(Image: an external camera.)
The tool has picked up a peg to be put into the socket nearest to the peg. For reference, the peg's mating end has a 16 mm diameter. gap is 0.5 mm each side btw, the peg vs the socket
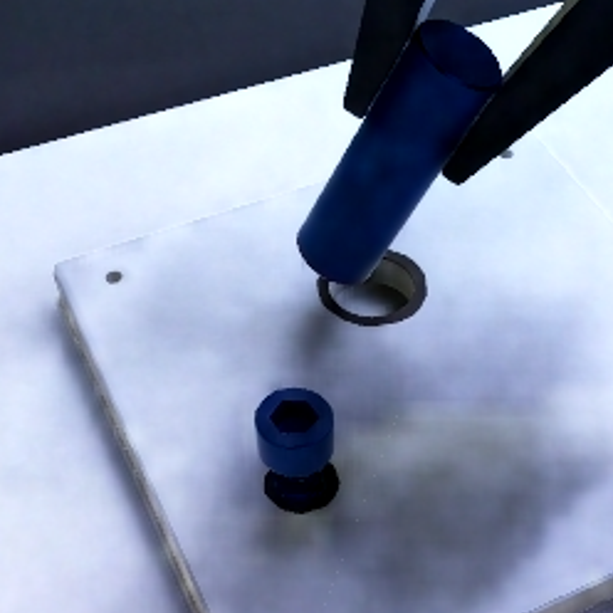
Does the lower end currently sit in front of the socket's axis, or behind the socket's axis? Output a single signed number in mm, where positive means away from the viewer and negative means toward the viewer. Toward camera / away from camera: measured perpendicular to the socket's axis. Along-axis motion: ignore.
-0.8
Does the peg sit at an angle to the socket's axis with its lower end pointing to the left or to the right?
left
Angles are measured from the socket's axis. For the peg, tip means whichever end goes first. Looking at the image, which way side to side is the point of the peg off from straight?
Left
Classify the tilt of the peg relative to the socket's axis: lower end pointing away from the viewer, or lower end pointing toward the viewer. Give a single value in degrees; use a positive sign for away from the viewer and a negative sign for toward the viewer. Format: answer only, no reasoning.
+1
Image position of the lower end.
(334, 253)
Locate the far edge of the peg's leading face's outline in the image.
(334, 224)
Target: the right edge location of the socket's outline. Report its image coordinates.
(414, 285)
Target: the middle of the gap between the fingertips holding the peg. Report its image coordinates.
(411, 147)
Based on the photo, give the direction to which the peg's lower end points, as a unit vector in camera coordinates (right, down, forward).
[-0.46, 0.53, 0.72]
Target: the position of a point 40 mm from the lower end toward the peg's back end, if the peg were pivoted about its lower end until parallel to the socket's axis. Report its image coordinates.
(329, 74)
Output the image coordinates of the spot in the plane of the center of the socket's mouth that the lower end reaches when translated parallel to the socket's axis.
(334, 288)
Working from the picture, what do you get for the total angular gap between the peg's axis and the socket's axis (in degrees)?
26°
